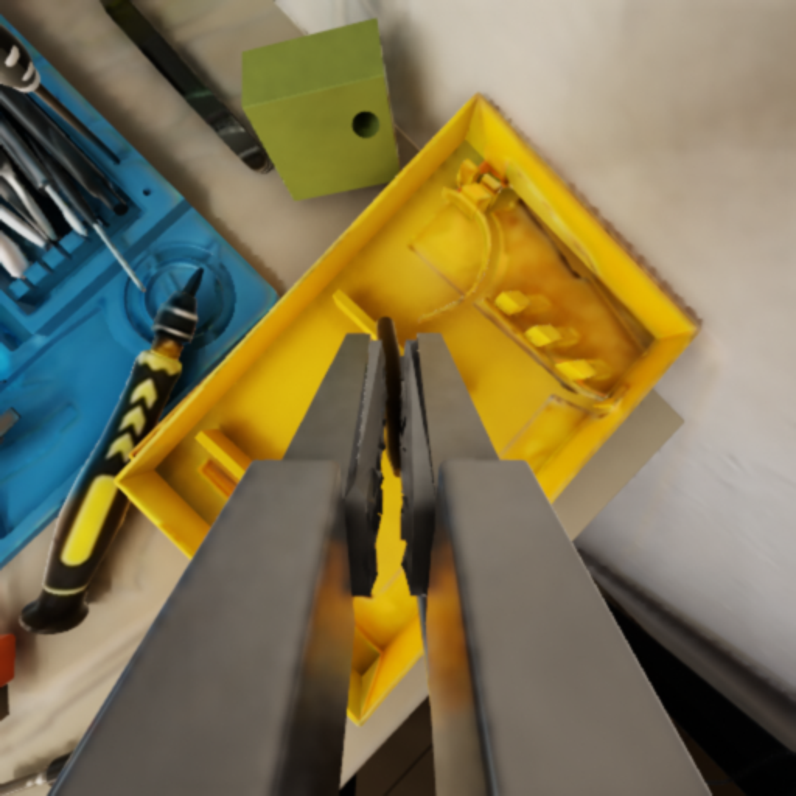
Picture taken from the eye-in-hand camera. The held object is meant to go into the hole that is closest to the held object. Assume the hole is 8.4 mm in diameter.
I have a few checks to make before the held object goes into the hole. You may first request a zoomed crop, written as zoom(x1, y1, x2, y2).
zoom(100, 30, 550, 480)
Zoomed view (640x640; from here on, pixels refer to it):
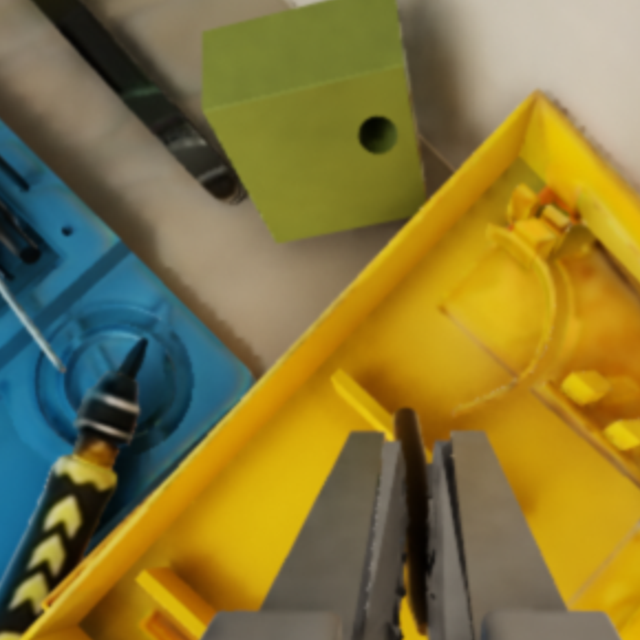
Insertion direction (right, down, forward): [-0.10, -0.97, 0.24]
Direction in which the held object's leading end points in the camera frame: [-0.11, -0.76, 0.64]
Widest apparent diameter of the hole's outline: 40 px
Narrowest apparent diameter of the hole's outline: 38 px
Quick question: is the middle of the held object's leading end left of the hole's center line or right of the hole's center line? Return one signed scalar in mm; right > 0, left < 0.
0
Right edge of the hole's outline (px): [397, 133]
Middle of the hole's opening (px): [378, 135]
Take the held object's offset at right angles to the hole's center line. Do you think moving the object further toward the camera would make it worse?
Yes
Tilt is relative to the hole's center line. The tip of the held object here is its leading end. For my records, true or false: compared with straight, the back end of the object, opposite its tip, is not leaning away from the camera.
True
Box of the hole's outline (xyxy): [358, 116, 397, 154]
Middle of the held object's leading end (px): [404, 416]
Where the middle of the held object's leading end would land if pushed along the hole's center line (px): [375, 122]
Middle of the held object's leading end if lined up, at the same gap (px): [406, 423]
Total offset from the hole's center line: 3 mm
